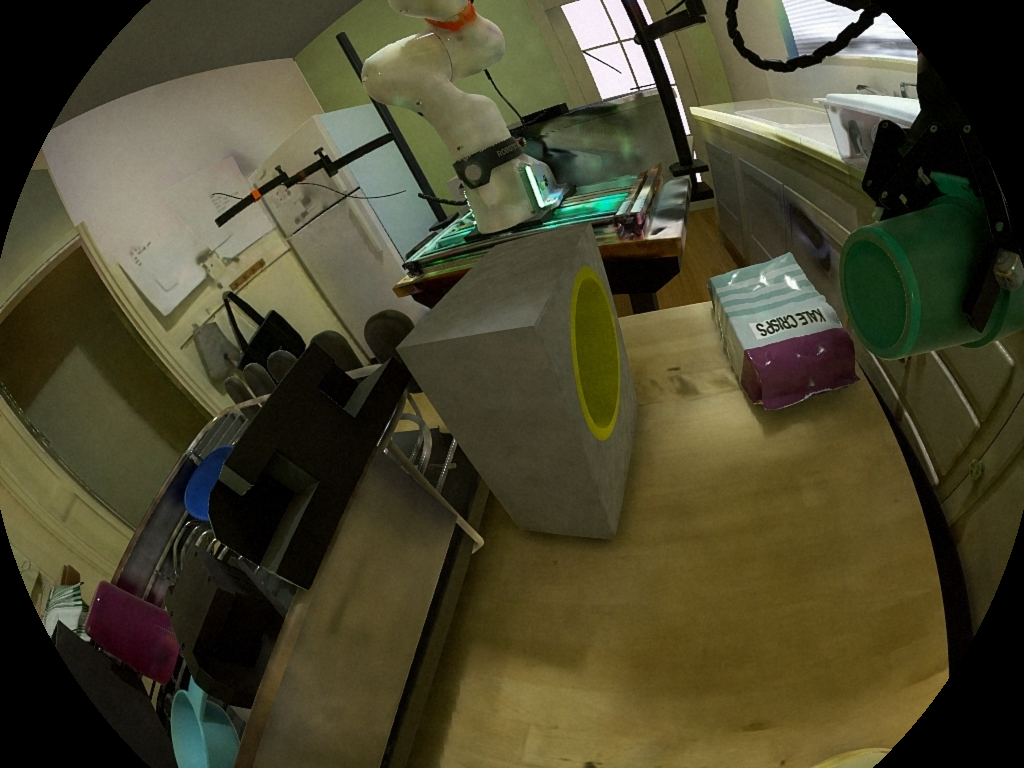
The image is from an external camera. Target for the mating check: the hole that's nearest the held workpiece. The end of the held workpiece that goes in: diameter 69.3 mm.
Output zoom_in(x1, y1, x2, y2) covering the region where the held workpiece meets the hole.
zoom_in(514, 80, 1024, 590)
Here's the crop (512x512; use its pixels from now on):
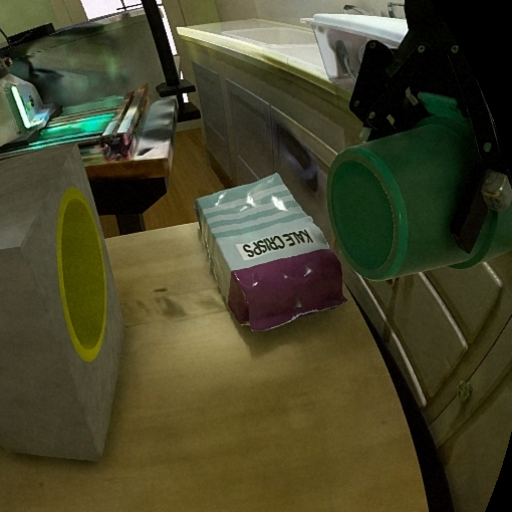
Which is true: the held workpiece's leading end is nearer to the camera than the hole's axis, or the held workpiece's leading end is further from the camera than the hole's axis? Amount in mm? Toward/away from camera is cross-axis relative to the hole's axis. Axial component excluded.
13.7 mm further
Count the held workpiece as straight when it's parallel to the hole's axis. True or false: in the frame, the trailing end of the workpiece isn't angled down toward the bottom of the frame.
True
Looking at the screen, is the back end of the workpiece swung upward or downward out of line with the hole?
upward
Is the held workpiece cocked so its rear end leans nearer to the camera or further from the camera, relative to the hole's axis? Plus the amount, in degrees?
8.8 degrees further
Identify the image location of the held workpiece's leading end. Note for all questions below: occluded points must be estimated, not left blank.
(359, 215)
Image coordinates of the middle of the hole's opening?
(87, 273)
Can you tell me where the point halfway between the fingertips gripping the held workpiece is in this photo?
(399, 224)
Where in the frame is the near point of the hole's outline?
(63, 280)
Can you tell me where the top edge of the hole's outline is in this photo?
(77, 198)
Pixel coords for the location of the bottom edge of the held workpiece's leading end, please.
(370, 281)
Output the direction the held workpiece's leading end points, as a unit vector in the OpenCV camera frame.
[-0.90, 0.23, 0.36]
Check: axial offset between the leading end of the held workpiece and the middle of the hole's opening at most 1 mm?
No
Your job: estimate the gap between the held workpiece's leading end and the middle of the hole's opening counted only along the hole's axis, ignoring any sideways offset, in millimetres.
141.9
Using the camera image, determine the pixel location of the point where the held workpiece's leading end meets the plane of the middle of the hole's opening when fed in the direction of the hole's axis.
(90, 238)
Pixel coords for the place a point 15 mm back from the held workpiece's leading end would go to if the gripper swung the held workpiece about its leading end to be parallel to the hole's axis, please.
(382, 215)
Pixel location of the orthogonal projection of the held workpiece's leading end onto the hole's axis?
(374, 252)
